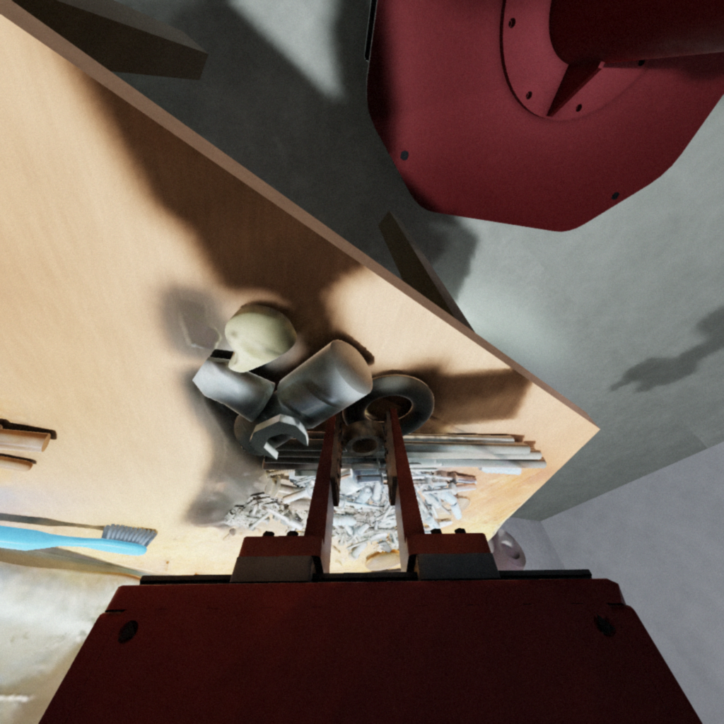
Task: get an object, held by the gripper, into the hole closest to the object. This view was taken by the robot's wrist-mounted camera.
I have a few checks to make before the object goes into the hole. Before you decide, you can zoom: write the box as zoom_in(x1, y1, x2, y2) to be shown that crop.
zoom_in(280, 330, 450, 500)
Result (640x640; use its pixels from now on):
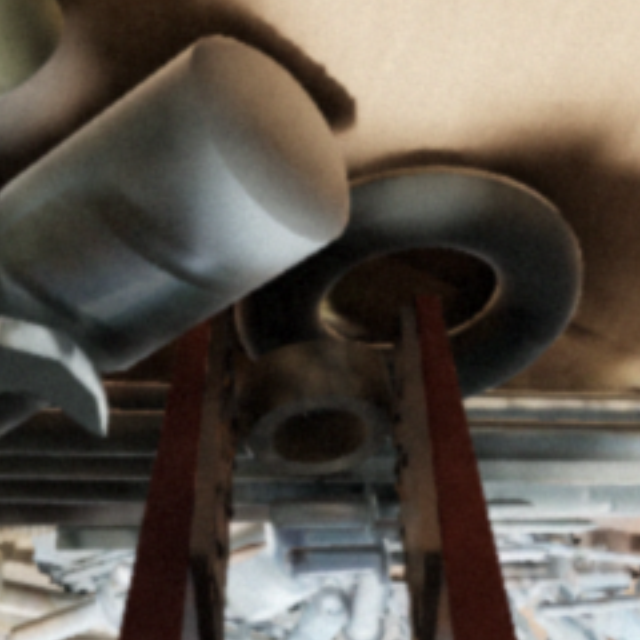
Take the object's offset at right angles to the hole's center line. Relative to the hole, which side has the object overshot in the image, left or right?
Left
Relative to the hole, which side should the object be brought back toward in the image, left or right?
Right
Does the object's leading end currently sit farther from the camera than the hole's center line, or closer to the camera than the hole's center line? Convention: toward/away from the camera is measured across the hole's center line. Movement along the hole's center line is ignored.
Farther
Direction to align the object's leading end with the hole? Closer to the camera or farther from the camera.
Closer
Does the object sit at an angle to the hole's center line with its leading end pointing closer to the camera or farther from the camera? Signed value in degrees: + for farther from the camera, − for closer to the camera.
-1
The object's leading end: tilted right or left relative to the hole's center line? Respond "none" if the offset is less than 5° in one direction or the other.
none
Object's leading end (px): (312, 387)
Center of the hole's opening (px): (415, 324)
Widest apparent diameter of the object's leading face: 156 px
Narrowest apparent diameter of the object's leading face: 90 px
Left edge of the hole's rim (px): (302, 344)
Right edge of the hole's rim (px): (527, 304)
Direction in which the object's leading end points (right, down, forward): [-0.11, -0.67, 0.73]
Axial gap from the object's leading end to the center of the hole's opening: 3 mm
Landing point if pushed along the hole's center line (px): (310, 368)
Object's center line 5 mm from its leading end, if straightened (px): (316, 416)
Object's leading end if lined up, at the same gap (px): (419, 343)
